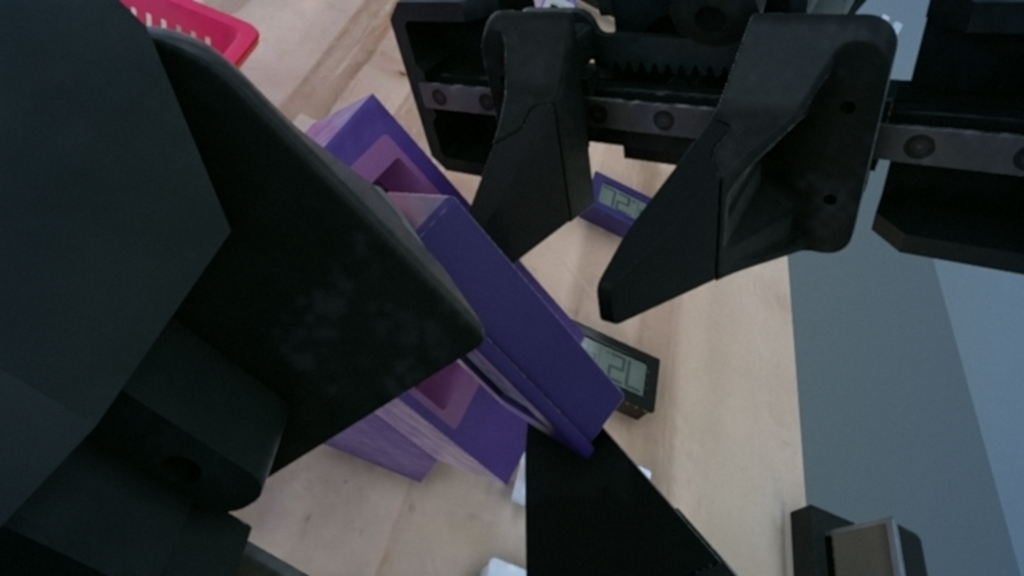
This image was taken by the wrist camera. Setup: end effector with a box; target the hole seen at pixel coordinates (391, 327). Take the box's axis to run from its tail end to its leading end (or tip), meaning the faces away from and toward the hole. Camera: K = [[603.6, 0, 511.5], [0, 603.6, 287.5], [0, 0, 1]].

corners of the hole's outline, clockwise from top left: (331, 231), (473, 362), (443, 411), (288, 283)
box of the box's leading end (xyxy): [330, 186, 542, 406]
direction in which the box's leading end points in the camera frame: [-0.51, -0.15, 0.85]
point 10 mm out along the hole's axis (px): (410, 329)
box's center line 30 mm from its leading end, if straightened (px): (544, 309)
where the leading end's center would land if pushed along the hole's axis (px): (361, 304)
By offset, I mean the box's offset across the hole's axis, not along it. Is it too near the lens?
Yes
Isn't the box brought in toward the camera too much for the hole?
Yes
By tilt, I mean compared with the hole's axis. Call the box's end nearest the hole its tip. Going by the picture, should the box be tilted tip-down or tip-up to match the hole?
tip-down
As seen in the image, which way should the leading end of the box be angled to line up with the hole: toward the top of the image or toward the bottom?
bottom
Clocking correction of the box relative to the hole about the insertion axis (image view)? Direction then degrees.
CCW 1.8 deg
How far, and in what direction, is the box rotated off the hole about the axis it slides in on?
1.8 degrees clockwise
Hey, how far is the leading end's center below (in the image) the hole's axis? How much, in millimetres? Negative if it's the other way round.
-5.9
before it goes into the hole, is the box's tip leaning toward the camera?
no
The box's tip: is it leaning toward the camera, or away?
away
